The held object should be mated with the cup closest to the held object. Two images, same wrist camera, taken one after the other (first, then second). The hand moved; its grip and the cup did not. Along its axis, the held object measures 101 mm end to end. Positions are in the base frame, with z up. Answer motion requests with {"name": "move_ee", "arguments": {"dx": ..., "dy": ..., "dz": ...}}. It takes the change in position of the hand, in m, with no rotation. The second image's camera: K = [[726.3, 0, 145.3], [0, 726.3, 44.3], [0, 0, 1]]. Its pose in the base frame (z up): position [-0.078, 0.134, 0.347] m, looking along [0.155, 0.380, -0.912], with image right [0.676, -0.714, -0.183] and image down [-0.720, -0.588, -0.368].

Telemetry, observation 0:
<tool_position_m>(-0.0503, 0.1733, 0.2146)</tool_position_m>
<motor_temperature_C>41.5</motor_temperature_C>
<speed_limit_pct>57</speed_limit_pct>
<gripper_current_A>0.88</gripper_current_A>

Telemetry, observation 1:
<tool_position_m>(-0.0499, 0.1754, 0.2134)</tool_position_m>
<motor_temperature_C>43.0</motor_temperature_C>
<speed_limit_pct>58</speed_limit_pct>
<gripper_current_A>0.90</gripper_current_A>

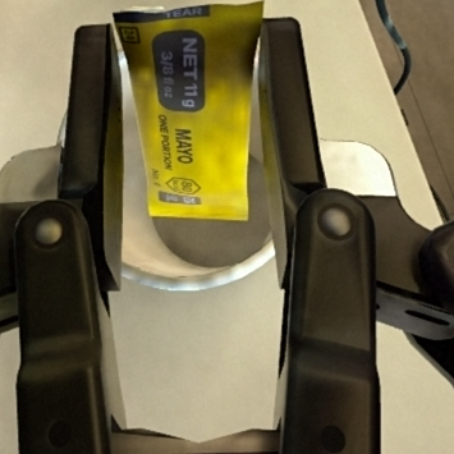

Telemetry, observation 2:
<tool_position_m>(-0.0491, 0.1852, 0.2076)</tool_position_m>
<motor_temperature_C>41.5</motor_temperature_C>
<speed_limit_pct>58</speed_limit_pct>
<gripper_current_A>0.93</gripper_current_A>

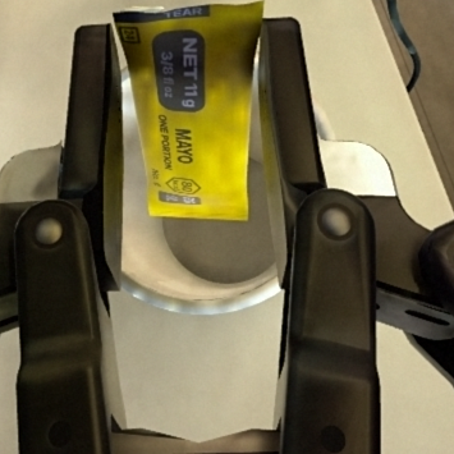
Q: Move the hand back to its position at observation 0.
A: {"name": "move_ee", "arguments": {"dx": -0.0012, "dy": -0.0119, "dz": 0.0070}}

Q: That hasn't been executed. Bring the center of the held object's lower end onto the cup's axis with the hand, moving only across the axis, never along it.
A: {"name": "move_ee", "arguments": {"dx": 0.0125, "dy": 0.0127, "dz": 0.0000}}

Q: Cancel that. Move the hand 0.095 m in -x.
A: {"name": "move_ee", "arguments": {"dx": -0.0950, "dy": 0.0000, "dz": 0.0000}}
